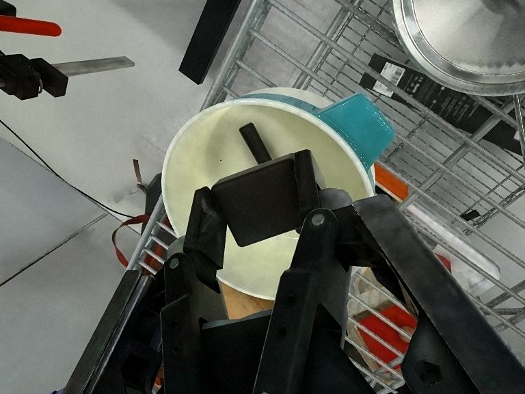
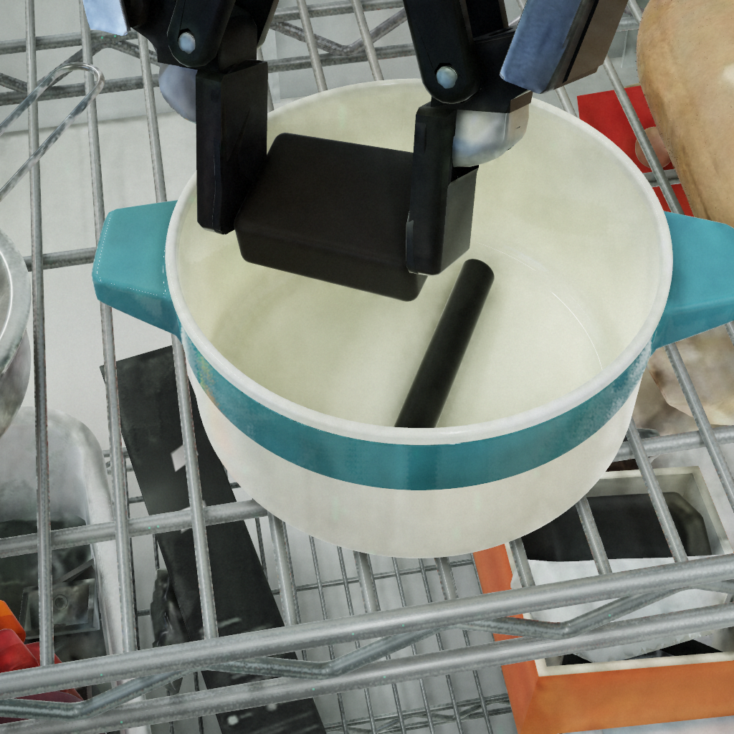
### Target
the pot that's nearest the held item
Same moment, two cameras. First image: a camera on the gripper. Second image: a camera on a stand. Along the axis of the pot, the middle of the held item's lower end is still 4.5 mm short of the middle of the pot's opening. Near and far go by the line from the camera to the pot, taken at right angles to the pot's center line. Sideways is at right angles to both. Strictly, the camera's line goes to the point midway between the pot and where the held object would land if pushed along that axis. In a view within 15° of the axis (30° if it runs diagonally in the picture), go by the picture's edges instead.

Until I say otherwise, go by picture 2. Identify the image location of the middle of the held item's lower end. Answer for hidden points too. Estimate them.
[349, 233]
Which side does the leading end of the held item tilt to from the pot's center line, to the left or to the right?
right
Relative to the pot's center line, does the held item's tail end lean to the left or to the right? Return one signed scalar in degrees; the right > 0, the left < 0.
-5
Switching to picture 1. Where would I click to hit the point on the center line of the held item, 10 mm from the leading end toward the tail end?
[264, 202]
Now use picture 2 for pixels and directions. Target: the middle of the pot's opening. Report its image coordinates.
[419, 235]
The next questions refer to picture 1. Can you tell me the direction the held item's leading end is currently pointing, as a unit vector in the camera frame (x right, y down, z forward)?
[0.27, -0.37, 0.89]
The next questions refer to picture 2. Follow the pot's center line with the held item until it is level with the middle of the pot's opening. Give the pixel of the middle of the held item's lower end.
[350, 247]
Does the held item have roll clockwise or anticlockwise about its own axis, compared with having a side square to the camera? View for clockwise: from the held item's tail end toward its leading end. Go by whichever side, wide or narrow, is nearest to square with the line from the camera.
clockwise
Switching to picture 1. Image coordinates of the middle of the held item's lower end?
[270, 195]
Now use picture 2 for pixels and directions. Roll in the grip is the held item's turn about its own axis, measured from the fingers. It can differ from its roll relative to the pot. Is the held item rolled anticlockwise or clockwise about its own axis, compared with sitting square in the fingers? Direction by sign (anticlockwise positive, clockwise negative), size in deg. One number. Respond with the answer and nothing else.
1
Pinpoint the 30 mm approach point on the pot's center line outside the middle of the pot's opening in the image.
[421, 141]
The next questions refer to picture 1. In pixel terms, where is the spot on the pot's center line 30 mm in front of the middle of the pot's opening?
[237, 243]
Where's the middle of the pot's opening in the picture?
[258, 214]
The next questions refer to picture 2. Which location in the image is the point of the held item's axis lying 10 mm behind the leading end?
[344, 203]
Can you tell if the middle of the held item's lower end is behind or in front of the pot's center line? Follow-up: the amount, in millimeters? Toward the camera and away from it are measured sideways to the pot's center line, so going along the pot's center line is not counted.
in front, 4.0 mm
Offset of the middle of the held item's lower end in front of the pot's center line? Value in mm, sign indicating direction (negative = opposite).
4.0
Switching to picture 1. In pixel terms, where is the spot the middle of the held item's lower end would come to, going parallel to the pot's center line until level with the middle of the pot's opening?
[272, 191]
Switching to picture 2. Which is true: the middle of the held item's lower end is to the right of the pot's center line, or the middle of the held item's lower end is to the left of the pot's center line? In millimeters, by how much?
left, 17.1 mm
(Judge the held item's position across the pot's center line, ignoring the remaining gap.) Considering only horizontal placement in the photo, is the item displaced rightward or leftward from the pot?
It's displaced leftward.
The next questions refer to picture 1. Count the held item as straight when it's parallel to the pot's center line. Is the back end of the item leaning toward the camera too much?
Yes
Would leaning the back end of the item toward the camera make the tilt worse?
Yes
